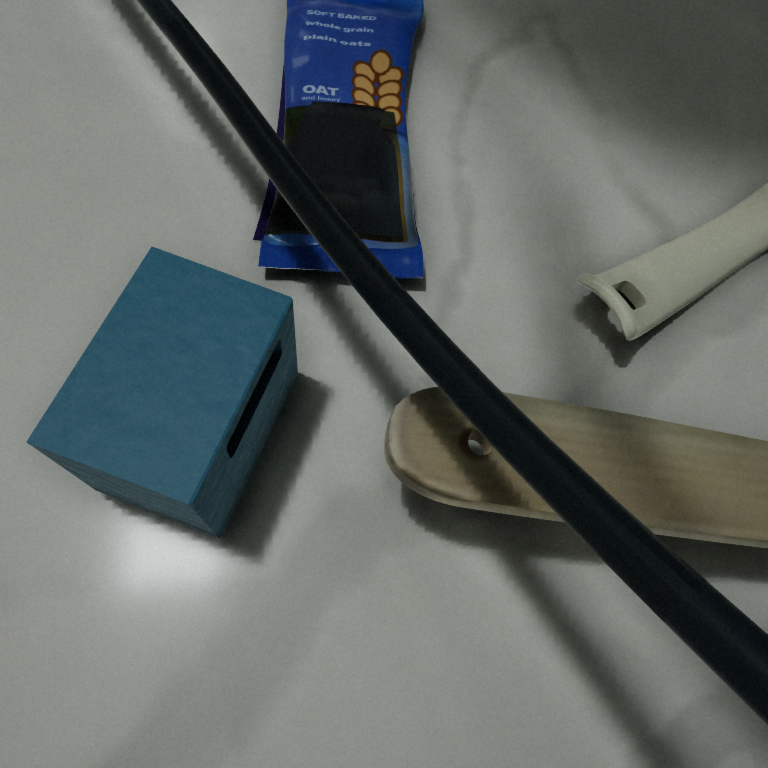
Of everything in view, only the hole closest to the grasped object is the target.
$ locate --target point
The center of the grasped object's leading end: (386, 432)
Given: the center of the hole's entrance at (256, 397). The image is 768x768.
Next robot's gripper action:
Swing the grasped object's tail end 10° down in the image and 5° towards the camera, pivoting on its leading end. Move the grasped object 3.0 mm down in the image and 2.0 mm towards the camera. Then slide it straight in.
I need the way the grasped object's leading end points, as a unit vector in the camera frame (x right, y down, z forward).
[-0.98, -0.18, -0.06]
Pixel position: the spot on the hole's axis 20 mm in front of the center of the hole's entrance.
(338, 428)
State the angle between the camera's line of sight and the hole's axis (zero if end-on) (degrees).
77
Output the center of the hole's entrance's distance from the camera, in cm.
14.1 cm
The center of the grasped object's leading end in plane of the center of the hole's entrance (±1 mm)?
no
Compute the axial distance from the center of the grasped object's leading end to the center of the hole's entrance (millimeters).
30.4
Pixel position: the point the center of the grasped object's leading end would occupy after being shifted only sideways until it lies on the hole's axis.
(381, 444)
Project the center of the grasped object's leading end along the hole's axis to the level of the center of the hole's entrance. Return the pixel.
(262, 386)
